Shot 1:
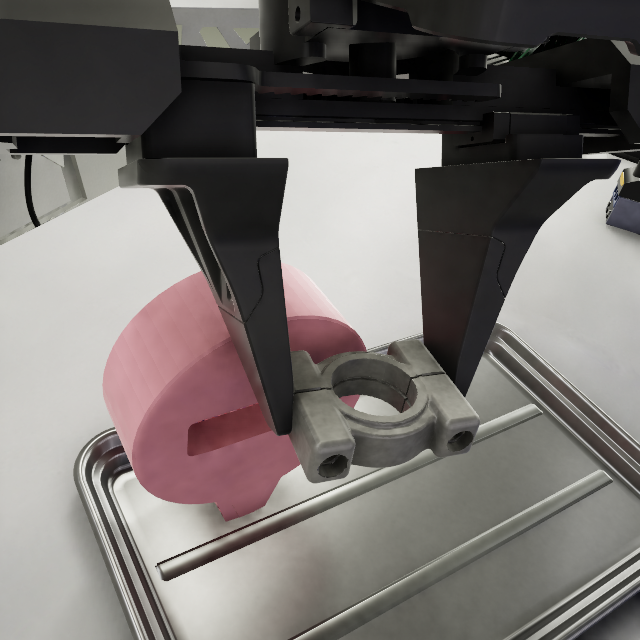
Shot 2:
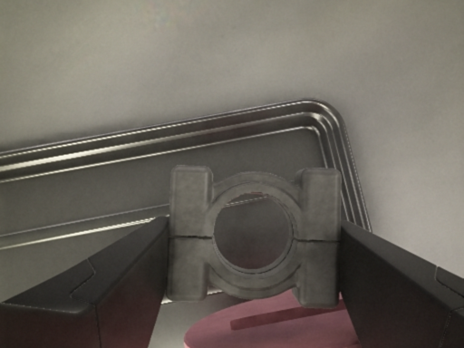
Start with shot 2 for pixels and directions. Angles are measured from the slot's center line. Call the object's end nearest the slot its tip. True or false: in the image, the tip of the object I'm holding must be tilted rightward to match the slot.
True
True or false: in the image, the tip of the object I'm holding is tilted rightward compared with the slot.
False
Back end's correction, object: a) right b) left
b
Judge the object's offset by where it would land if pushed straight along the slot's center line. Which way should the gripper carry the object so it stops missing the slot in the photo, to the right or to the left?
It should carry it to the right.
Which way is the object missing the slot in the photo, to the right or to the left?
It's missing it to the left.
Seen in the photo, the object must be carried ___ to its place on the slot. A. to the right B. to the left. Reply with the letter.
A
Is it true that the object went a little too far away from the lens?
No
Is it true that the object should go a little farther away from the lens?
Yes
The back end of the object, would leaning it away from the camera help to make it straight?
Yes
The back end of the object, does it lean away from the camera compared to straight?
No
